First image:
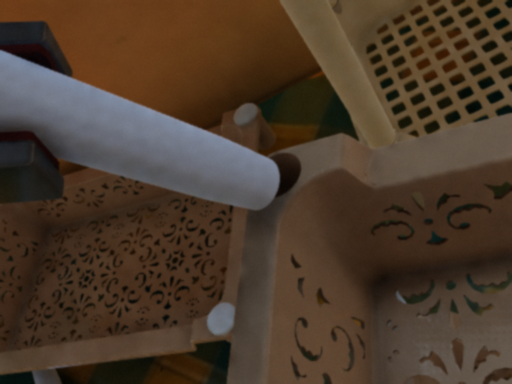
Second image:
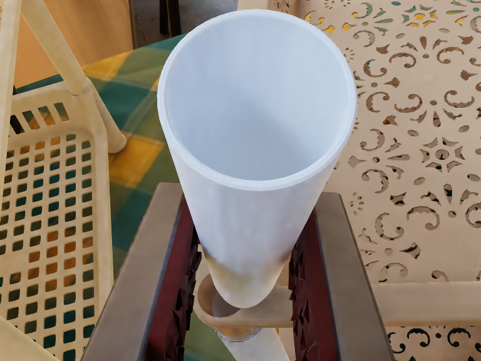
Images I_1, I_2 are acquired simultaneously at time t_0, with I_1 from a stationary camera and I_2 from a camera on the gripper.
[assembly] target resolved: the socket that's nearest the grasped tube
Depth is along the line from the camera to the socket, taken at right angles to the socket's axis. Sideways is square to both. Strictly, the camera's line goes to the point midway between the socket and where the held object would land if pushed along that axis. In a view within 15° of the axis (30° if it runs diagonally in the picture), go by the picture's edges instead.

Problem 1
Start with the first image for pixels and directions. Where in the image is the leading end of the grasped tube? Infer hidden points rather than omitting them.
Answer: (261, 184)
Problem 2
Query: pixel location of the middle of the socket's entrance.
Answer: (276, 175)
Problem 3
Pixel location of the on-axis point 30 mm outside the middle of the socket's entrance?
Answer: (224, 113)
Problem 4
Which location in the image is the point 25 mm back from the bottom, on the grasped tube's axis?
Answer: (190, 160)
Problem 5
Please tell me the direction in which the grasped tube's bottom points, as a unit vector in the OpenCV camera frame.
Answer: [0.72, 0.23, 0.65]
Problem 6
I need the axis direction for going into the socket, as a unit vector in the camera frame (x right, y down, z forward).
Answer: [0.48, 0.53, 0.70]
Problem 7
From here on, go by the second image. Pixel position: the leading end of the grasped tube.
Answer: (243, 281)
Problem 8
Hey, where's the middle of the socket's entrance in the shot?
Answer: (223, 292)
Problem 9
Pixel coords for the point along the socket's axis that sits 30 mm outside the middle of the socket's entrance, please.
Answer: (195, 244)
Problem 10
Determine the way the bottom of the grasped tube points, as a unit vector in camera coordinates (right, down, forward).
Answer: [-0.01, 0.31, 0.95]
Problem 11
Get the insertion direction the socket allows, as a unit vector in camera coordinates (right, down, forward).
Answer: [0.22, 0.58, 0.79]
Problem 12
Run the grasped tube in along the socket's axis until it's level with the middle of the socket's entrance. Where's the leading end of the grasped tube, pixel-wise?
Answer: (248, 292)
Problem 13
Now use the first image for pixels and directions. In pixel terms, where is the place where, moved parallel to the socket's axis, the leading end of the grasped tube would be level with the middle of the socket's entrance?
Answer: (273, 198)
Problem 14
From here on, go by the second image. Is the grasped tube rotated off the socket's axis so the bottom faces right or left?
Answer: Left
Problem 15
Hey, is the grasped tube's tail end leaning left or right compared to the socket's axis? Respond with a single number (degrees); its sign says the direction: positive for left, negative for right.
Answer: -3
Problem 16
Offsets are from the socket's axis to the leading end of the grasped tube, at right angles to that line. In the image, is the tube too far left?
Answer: No
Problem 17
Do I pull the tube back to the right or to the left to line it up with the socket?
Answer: left
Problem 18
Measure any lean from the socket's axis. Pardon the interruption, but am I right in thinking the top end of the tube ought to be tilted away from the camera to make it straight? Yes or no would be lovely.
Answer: Yes
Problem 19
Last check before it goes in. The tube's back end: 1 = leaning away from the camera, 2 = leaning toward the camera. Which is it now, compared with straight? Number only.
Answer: 2
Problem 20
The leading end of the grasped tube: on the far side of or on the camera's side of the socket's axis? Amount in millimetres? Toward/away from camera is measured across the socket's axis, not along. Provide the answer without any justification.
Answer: 4.4 mm to the camera's side
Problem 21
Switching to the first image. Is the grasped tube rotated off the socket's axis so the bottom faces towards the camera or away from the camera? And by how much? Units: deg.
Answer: 1 deg away
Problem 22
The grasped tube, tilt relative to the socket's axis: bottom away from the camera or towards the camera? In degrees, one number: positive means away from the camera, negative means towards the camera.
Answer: 1
